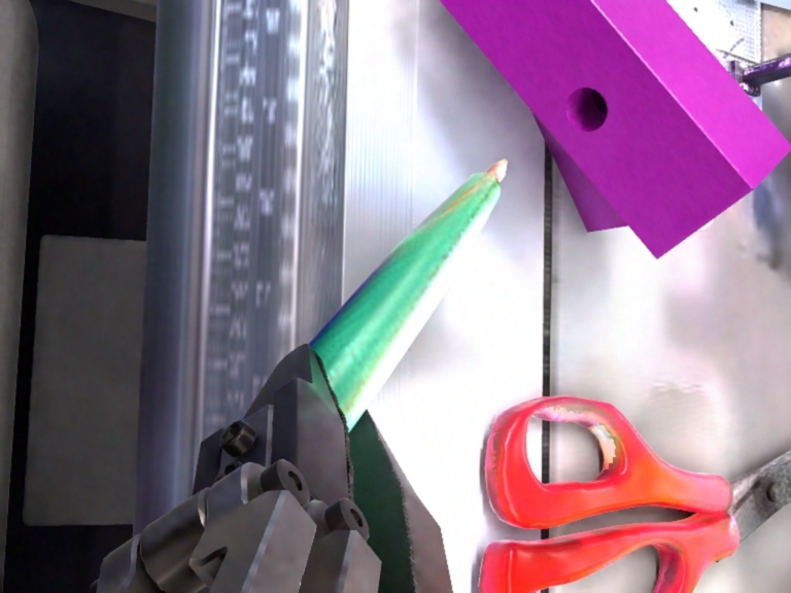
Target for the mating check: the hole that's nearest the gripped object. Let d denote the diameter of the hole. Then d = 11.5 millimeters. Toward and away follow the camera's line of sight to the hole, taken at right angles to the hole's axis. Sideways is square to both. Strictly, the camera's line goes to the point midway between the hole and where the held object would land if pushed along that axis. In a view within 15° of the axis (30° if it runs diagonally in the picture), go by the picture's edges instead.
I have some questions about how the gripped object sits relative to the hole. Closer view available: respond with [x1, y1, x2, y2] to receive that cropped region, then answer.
[420, 50, 650, 280]
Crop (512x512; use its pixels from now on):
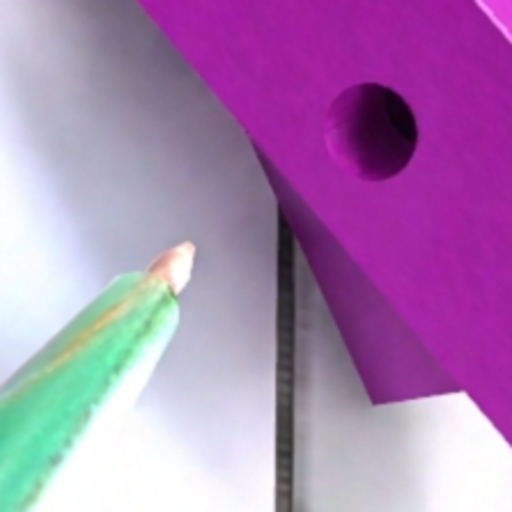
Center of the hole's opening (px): [370, 132]
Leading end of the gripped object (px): [189, 246]
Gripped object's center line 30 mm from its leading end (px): [38, 440]
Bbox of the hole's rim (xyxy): [324, 82, 417, 181]
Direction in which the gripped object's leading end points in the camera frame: [0.55, -0.70, 0.46]
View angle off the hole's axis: 27°
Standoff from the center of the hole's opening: 38.9 mm
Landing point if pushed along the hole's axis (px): [344, 158]
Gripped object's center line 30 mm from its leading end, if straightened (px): [38, 332]
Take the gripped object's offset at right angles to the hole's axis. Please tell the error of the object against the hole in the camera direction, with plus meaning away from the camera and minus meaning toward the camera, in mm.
+4.4 mm
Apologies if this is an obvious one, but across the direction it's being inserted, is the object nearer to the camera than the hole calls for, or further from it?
further
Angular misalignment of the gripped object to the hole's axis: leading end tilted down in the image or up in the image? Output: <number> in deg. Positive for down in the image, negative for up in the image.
-18
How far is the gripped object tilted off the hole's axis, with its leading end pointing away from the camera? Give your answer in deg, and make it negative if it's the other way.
-17
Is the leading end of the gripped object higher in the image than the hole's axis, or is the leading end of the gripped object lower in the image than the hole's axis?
Lower
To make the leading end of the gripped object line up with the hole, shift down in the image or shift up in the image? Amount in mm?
Up, 1.1 mm
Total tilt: 25°
